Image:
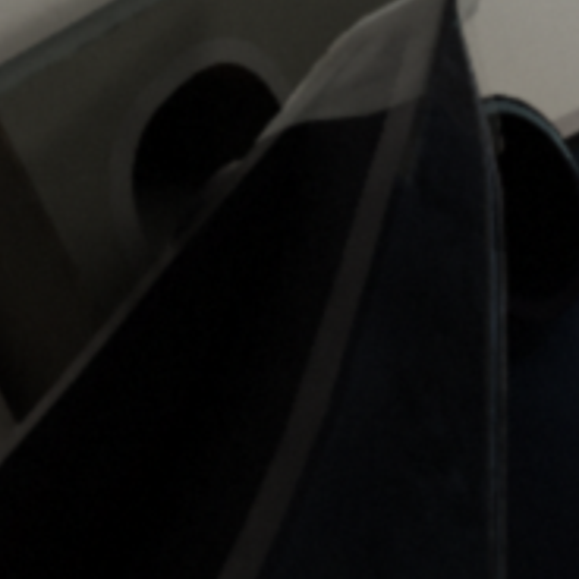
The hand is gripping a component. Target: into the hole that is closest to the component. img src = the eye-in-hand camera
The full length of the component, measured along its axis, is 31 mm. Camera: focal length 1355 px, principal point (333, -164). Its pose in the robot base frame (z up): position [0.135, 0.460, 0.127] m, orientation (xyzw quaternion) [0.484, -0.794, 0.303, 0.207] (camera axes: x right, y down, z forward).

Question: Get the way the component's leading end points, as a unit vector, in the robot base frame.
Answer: [-0.06, 0.10, -0.99]

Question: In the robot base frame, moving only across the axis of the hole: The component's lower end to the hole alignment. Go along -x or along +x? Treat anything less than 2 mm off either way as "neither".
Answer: +x

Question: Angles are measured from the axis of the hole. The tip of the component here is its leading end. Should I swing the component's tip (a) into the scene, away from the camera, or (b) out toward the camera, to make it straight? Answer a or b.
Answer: a

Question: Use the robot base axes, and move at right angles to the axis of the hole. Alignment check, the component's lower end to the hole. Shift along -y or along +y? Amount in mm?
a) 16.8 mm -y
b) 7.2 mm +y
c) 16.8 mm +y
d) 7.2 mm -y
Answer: d

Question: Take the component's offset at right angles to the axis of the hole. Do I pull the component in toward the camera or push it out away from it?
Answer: Push it out away from the camera, 4.3 mm.

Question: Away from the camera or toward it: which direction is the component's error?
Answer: Toward the camera.

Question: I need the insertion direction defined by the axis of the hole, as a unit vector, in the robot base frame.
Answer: [0.00, 0.00, -1.00]

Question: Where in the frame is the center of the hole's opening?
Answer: (225, 174)

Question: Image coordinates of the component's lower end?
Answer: (240, 267)

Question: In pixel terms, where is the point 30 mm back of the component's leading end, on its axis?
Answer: (515, 194)

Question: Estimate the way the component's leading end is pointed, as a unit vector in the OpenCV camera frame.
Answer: [-0.66, 0.37, 0.66]

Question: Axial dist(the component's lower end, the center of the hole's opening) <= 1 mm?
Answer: No

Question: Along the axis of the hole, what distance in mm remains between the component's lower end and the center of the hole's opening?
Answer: 7.1 mm

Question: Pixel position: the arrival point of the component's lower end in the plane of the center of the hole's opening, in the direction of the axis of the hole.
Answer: (193, 271)
